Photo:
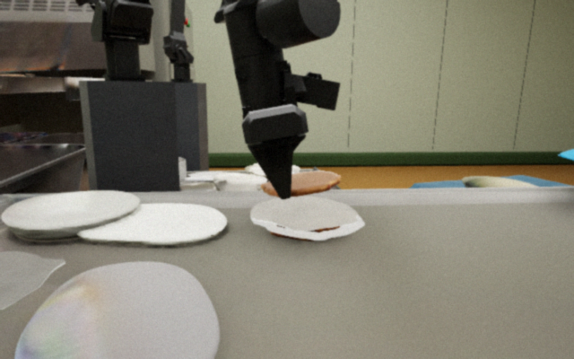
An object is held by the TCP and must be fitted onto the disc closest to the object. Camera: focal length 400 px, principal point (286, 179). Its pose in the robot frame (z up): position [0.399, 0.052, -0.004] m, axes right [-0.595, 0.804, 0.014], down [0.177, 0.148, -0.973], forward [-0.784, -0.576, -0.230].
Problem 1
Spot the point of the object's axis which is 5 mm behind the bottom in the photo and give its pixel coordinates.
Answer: (299, 182)
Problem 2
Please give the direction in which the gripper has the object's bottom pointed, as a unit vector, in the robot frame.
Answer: [-0.10, 0.14, -0.99]
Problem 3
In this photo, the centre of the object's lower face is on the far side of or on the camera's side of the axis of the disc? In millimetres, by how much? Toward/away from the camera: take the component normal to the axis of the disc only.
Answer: Can't tell exactly from this view: probably between 6.0 mm to the camera's side and 11.0 mm to the far side. I'd look again from closer, or from another side.
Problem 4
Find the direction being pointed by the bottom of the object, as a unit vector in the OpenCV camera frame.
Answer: [0.16, 0.96, 0.23]
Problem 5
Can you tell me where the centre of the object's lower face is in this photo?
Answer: (300, 186)
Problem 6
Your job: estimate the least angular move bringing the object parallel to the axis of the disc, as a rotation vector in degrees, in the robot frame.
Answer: [-8, -6, 0]
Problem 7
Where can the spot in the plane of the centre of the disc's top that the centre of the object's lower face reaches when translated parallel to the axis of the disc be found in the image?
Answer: (300, 208)
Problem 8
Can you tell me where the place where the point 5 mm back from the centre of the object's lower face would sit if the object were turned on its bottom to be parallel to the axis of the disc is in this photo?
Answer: (300, 182)
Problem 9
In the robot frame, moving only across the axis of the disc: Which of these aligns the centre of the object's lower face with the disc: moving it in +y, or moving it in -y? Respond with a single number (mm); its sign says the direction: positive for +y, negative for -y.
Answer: +7.6
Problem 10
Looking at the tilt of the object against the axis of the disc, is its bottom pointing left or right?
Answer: Right
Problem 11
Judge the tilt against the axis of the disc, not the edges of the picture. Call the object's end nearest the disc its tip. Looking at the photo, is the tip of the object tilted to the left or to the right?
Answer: To the right.
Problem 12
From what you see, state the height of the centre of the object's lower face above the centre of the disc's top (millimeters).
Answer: 28.8
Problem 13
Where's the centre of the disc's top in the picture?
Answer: (304, 210)
